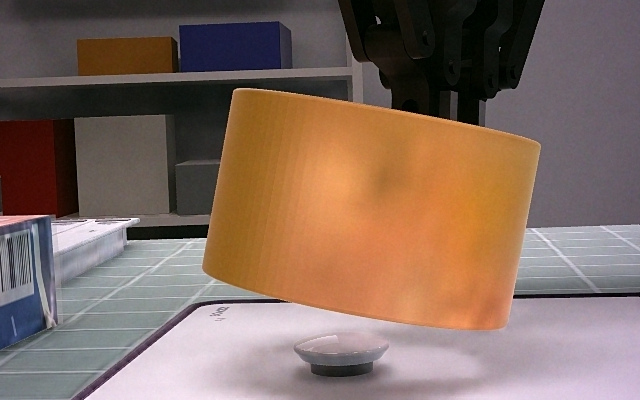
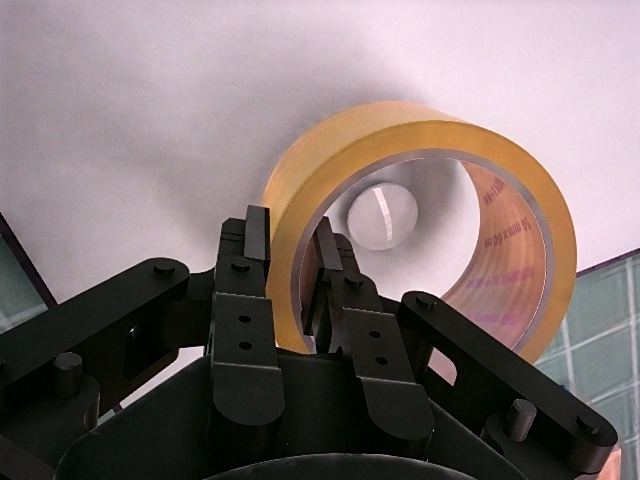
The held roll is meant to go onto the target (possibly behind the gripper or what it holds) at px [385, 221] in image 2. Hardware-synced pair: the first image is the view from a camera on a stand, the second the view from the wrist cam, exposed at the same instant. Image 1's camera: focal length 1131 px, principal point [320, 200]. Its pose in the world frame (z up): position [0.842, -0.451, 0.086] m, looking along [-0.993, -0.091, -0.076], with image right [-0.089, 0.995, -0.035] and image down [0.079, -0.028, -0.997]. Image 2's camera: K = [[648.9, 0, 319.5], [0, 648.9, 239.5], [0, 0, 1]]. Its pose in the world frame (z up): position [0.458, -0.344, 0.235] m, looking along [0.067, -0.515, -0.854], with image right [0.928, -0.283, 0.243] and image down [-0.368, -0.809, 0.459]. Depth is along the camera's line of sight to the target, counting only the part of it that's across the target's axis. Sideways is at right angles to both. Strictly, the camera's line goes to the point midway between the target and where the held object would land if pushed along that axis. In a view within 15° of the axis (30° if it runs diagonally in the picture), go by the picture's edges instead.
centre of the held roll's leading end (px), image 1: [353, 296]
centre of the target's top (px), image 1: [340, 334]
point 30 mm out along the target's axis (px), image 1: [337, 237]
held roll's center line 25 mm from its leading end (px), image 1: [368, 216]
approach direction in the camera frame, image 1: [0.04, 1.00, 0.08]
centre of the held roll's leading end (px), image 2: [384, 228]
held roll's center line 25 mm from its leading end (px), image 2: [400, 249]
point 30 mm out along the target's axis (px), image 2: [413, 257]
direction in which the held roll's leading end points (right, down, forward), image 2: [-0.12, -0.30, 0.95]
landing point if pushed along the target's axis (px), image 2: [374, 215]
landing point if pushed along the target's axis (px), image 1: [354, 332]
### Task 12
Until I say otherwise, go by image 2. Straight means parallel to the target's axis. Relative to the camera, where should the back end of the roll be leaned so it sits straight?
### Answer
Away from the camera
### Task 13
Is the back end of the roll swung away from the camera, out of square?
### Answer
No
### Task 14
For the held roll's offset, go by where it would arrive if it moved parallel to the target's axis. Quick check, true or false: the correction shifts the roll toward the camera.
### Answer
False
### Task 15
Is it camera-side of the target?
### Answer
Yes.
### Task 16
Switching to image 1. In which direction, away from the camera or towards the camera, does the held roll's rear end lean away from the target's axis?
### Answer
away
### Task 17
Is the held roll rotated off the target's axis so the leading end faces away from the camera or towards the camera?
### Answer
towards
